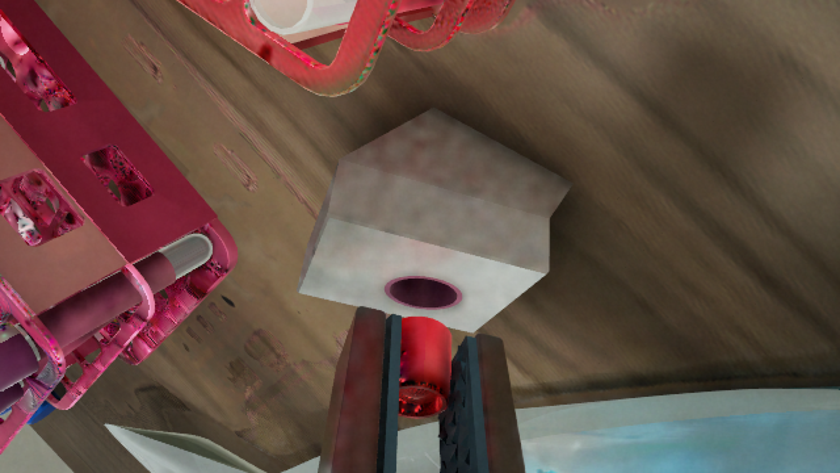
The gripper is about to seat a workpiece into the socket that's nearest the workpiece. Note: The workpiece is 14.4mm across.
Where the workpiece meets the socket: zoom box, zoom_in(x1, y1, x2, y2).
zoom_in(270, 110, 570, 410)
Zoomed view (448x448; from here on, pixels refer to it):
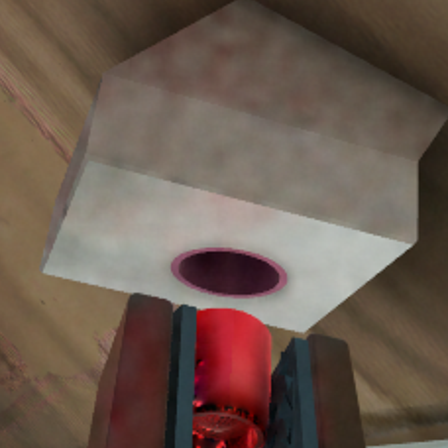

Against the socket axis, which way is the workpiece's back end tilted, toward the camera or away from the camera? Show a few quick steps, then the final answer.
If it were straight, the workpiece would be seen about 69° from end-on
It's seen about 55° from end-on
Its back end leans 69 - 55 = 14° toward the camera, so its leading end points away from the camera
=> Toward

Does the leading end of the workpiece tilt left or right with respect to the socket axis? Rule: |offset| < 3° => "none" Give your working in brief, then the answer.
Leading end at (222, 336)
10 mm back along its center line: (218, 396)
If it were straight, that would be at (214, 403)
The difference has a component of 3.2 px right
At about 7.16 px/mm, that's 3.2 / 7.16 = 0.4 mm
Its back end leans asin(0.4 / 10) = 2° that way, so its leading end points left
=> none

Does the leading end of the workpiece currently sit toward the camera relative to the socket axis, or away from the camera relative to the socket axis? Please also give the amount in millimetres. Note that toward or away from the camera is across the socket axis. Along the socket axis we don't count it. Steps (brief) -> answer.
Leading end at (222, 336), socket at (228, 274)
Gap along the axis ≈ 13.4 mm
Pushed straight in, it lands at (231, 254)
Its miss has a component of 20.0 px toward the camera
Scale that way ≈ 2.71 px/mm
Offset = 20.0 / 2.71 = 7.4 mm
=> Toward, 7.4 mm

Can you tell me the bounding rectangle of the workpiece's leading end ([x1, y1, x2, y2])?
[172, 306, 271, 364]

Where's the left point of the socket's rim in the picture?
(178, 268)

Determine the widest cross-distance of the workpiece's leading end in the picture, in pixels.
99 px

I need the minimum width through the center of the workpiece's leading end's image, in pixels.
58 px

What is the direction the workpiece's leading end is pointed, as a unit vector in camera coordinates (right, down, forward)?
[0.05, -0.71, 0.70]
